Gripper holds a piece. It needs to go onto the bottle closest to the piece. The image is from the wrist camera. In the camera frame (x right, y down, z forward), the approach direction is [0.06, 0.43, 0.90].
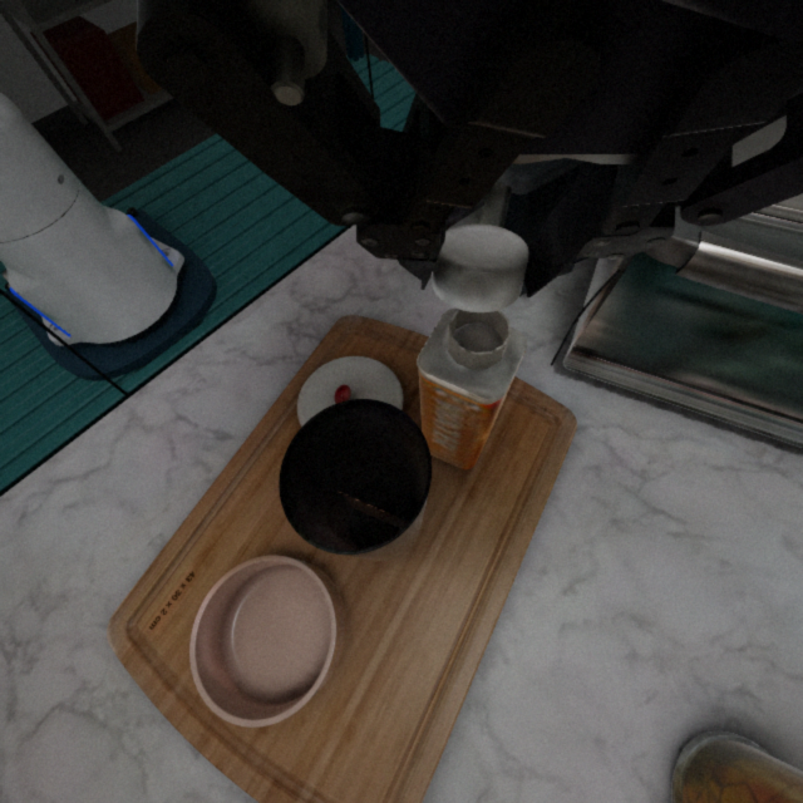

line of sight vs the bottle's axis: 37 degrees
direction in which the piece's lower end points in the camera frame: [0.00, 0.64, 0.77]
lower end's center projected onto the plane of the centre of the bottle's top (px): [467, 341]
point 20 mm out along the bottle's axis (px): [484, 306]
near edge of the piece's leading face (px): [470, 313]
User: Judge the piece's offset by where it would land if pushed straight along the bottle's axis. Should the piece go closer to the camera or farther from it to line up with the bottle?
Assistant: Farther
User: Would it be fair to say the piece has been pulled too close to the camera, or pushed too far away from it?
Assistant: pulled
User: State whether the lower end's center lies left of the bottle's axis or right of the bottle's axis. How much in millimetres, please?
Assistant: left, 6 mm
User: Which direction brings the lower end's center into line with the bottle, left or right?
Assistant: right
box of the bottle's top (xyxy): [448, 304, 511, 354]
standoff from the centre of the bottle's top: 46 mm
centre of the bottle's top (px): [479, 328]
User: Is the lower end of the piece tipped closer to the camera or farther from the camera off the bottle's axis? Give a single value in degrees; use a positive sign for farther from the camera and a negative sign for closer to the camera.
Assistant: -14
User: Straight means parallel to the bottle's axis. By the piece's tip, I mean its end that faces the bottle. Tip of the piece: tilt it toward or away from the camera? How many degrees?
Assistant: Away, 14°
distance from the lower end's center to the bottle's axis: 12 mm
